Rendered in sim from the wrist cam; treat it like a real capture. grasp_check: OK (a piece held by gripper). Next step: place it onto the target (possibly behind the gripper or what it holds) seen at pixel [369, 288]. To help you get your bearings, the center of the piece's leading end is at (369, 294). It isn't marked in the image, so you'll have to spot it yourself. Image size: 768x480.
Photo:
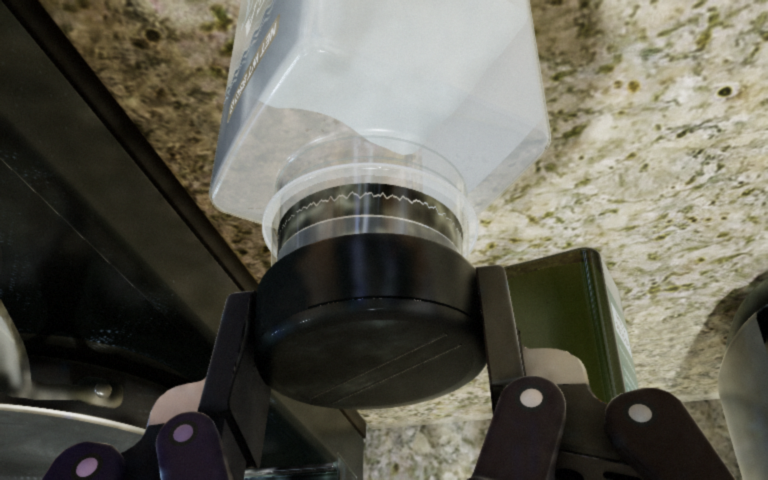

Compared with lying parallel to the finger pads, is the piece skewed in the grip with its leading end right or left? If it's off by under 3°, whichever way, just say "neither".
neither
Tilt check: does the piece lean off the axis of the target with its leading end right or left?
Left
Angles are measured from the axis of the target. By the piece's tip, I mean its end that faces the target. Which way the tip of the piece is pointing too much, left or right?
It points too much to the left.
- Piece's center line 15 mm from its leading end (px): (372, 350)
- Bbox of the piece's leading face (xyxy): [256, 231, 480, 344]
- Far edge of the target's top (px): (368, 333)
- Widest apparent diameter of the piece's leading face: 224 px
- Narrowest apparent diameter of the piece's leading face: 112 px
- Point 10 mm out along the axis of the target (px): (368, 324)
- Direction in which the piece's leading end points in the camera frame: [-0.06, -0.83, 0.56]
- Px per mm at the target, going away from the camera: 2.1
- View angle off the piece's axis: 60.0°
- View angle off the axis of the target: 59.5°
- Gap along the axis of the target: 0.18 cm
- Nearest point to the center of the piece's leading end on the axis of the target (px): (369, 294)
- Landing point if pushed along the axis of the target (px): (369, 288)
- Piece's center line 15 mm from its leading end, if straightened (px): (368, 350)
